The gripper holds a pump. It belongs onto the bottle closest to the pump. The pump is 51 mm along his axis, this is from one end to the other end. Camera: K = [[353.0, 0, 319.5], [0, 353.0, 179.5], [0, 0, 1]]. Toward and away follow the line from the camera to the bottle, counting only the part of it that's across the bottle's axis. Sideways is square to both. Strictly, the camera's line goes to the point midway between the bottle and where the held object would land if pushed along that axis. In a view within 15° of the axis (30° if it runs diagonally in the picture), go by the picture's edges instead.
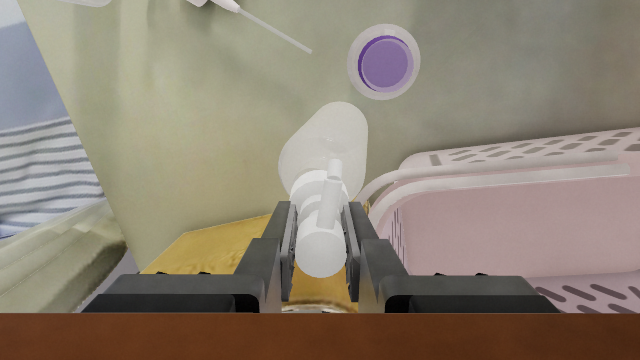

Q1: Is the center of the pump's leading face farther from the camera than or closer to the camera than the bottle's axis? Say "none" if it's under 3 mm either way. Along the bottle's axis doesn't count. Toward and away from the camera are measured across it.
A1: none

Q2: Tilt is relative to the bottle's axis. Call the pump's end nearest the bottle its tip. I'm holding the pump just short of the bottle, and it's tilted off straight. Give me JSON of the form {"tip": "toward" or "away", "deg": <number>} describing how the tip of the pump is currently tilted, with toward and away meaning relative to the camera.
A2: {"tip": "away", "deg": 7}

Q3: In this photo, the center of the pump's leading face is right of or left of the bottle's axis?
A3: right

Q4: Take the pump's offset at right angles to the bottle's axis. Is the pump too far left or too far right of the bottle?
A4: right

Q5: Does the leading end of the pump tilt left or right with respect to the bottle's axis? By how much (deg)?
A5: 7° left

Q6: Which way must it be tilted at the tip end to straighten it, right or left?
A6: right

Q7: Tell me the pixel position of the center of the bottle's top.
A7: [317, 178]

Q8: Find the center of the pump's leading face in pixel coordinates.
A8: [318, 197]

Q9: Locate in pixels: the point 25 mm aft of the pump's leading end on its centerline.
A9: [320, 218]

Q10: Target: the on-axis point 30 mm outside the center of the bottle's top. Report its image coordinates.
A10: [306, 202]

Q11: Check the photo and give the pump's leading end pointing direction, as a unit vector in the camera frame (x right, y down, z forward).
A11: [-0.02, -0.26, 0.96]

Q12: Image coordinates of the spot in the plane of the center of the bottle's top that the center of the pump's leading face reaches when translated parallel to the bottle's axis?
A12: [324, 183]

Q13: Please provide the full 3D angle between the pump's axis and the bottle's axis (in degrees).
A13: 10
